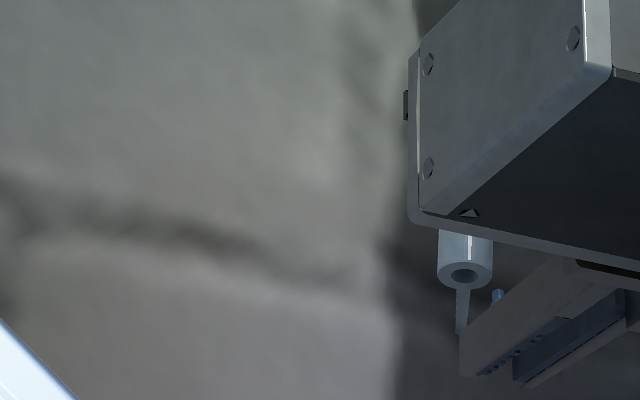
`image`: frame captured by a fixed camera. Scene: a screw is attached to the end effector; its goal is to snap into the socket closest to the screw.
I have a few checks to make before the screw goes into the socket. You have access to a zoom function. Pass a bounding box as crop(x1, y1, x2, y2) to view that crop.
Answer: crop(400, 200, 550, 350)
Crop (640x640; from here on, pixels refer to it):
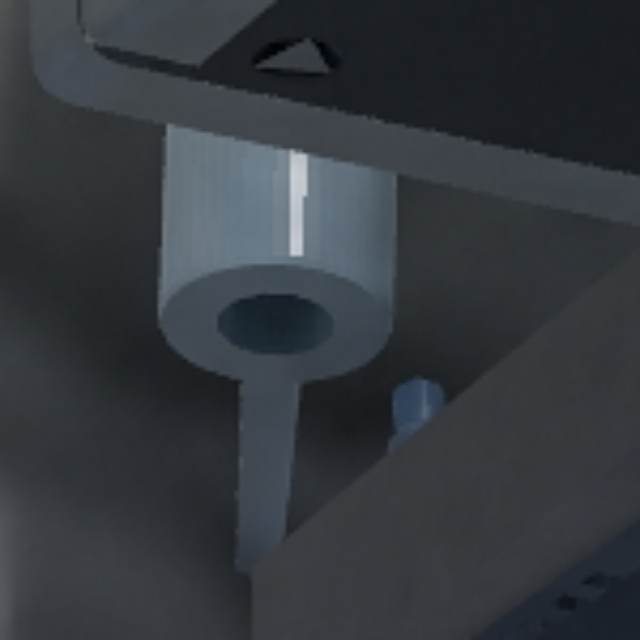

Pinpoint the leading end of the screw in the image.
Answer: [416, 378]

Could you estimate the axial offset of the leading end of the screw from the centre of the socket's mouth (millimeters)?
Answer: 2.4

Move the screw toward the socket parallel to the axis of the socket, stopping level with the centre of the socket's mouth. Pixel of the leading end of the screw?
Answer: [417, 347]

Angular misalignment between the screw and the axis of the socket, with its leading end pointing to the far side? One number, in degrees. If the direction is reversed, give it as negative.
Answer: 9

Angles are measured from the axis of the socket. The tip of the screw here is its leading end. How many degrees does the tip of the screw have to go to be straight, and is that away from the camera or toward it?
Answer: 9°, toward the camera

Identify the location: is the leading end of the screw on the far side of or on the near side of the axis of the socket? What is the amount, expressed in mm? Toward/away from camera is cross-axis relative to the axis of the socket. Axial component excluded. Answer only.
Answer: 2.3 mm to the far side

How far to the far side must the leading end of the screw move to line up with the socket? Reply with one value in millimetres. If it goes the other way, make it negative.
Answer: -2.3
